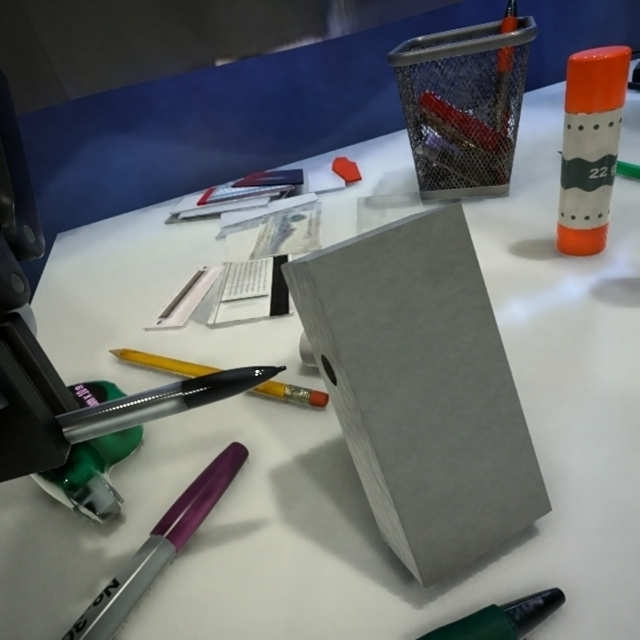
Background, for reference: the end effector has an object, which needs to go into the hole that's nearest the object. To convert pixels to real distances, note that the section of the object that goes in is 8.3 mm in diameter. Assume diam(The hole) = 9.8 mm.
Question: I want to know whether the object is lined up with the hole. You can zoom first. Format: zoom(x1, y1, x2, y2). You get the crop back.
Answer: zoom(180, 320, 380, 520)
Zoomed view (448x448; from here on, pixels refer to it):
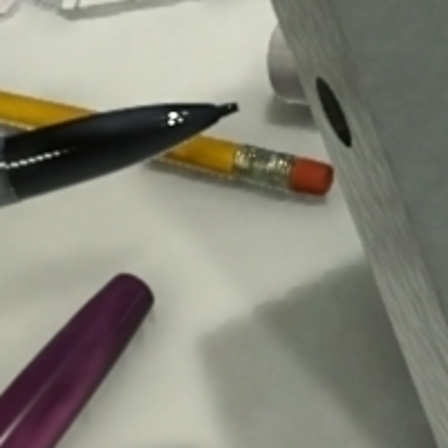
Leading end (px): (238, 106)
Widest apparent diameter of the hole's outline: 78 px
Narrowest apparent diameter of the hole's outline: 18 px
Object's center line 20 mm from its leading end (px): (82, 149)
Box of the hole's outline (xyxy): [315, 76, 351, 147]
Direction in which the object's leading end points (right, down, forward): [0.96, -0.26, 0.04]
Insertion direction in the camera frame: [0.89, -0.38, 0.25]
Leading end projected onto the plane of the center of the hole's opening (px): (313, 73)
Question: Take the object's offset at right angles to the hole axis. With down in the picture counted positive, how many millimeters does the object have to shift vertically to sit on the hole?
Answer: 5.6 mm
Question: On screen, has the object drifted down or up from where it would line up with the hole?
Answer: Up
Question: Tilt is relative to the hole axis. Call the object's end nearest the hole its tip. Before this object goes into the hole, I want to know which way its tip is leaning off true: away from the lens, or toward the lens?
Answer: Toward the lens
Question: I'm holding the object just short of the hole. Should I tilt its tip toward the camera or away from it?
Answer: Away from the camera.
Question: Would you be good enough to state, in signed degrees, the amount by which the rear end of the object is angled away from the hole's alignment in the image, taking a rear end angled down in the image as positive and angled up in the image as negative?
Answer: -9°
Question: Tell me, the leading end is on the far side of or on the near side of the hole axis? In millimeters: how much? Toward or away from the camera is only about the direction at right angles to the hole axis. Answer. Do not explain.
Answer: Far side, 1.3 mm
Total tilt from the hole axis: 14°
